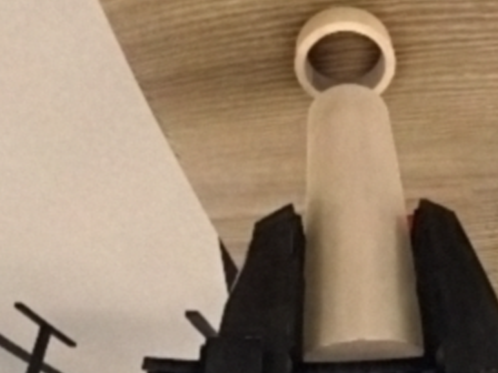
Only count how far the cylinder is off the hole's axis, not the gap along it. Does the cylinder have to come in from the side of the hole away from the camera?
Yes
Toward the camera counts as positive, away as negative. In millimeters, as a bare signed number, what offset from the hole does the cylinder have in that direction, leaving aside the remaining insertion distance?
-5.4
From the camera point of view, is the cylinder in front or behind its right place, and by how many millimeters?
Behind, 5.4 mm
